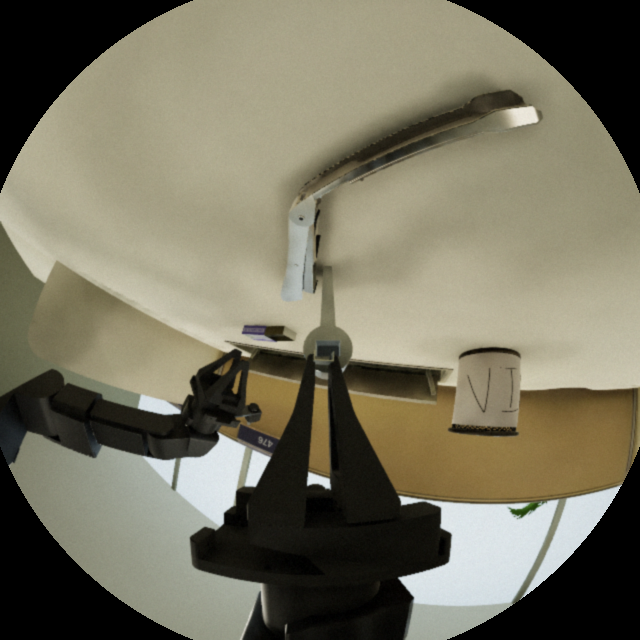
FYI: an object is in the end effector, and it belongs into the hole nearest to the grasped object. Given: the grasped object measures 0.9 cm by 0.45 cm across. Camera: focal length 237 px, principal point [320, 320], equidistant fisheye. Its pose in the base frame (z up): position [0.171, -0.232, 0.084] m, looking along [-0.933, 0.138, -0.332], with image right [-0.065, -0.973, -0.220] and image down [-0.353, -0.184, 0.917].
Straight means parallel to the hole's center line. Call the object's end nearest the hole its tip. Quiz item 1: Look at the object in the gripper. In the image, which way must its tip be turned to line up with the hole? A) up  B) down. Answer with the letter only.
B
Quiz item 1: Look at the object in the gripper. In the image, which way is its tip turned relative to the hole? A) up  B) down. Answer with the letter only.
A
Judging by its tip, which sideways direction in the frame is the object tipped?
Left
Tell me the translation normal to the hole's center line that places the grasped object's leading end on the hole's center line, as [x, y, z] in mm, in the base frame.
[-0.1, -2.0, -7.7]
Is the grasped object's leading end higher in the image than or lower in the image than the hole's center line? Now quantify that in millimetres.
7.1 mm lower
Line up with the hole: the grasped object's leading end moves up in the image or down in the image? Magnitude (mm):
7.1 mm up
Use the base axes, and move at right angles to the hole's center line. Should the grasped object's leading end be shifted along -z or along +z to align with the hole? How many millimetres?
7.7 mm -z
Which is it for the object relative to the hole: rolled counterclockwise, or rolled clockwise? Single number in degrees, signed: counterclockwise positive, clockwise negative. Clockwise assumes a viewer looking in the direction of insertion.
-2.9
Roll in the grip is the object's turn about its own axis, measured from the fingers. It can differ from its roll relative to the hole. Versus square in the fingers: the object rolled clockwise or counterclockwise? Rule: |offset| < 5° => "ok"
ok
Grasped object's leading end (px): [321, 360]
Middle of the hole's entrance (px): [328, 348]
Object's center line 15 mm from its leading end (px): [322, 357]
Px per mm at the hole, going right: 1.8
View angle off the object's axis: 5.6°
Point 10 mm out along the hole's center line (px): [328, 343]
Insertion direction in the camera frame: [0.02, 0.34, 0.94]
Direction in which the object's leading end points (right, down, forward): [-0.04, 0.25, 0.97]
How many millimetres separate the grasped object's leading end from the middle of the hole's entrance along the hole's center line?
Can't tell exactly when looking along the axis: roughly 0 to 10 mm. A look from the side would settle it.
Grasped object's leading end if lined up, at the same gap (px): [328, 348]
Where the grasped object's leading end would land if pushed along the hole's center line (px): [321, 360]
